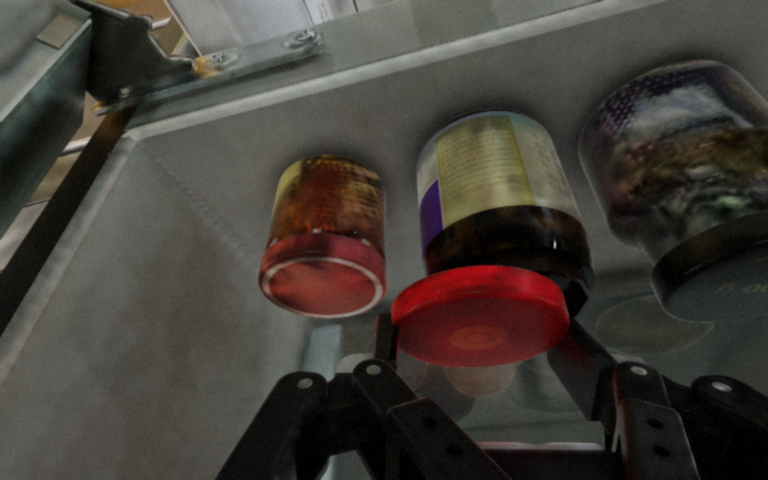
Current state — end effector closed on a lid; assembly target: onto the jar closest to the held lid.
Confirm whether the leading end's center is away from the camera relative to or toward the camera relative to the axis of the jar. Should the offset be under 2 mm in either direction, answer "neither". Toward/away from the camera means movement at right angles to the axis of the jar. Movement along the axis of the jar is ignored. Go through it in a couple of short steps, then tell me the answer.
Leading end at (474, 311), jar at (513, 310)
Gap along the axis ≈ 2.6 mm
Pushed straight on, it lands at (473, 305)
Its miss has a component of 10.2 px toward the camera
Scale that way ≈ 1.19 px/mm
Offset = 10.2 / 1.19 = 8.6 mm
Final answer: Toward

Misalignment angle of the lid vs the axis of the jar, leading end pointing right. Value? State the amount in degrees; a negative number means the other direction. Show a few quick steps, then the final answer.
Leading end at (474, 311)
10 mm back along its center line: (477, 335)
If it were straight, that would be at (478, 335)
The difference has a component of 0.7 px left
At about 2.77 px/mm, that's 0.7 / 2.77 = 0.3 mm
Its tail end leans asin(0.3 / 10) = 2° that way, so its leading end points right
Final answer: 2

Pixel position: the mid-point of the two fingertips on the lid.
(467, 331)

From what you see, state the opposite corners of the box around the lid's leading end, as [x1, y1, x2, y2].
[391, 264, 563, 344]

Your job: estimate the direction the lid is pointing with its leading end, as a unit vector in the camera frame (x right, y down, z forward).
[0.02, -0.80, 0.60]

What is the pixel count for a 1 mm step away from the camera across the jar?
1.1

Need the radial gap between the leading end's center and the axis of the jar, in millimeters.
16.8 mm

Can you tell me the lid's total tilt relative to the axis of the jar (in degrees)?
1°
